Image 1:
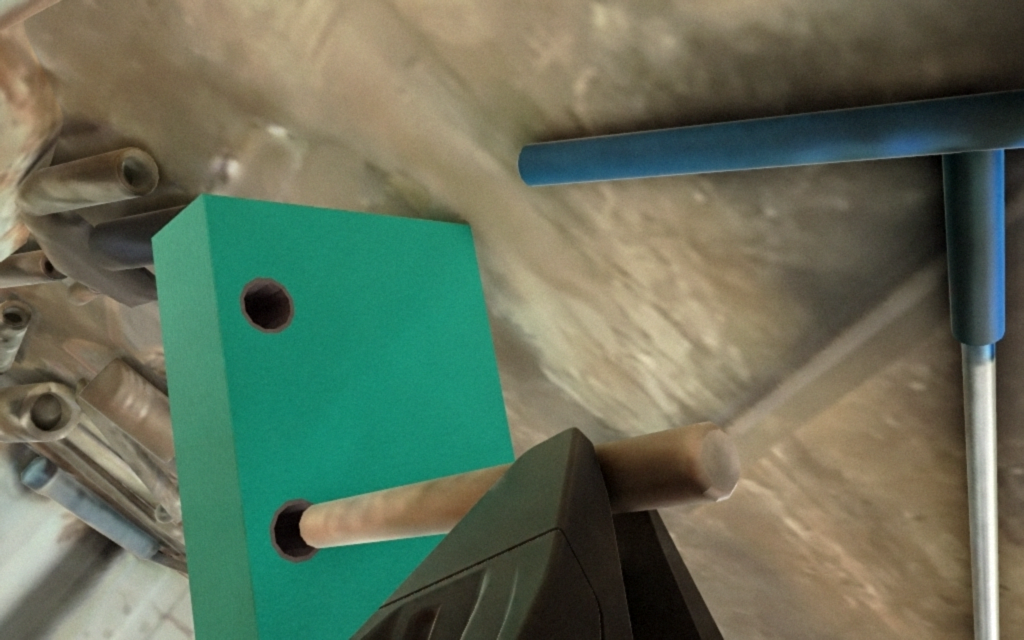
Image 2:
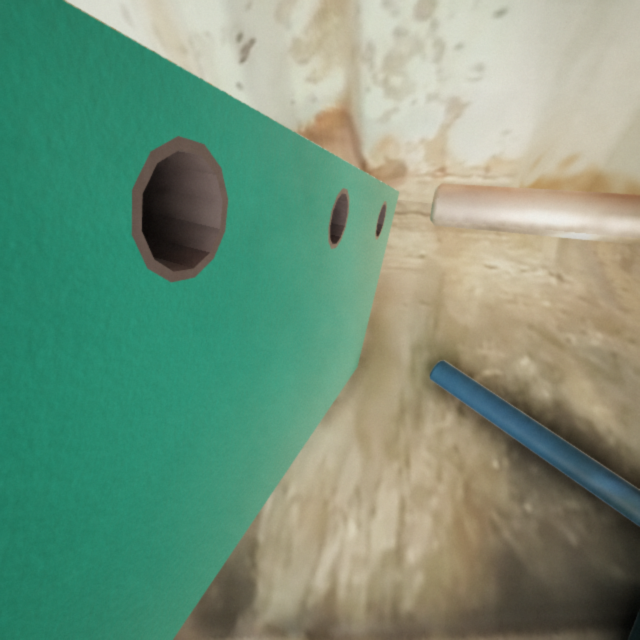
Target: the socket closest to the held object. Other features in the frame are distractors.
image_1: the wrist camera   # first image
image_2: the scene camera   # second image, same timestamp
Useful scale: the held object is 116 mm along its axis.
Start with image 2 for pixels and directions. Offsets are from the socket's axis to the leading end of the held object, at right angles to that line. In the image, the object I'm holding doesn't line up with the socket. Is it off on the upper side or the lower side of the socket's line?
upper
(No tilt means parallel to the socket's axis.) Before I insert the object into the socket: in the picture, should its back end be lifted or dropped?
Dropped
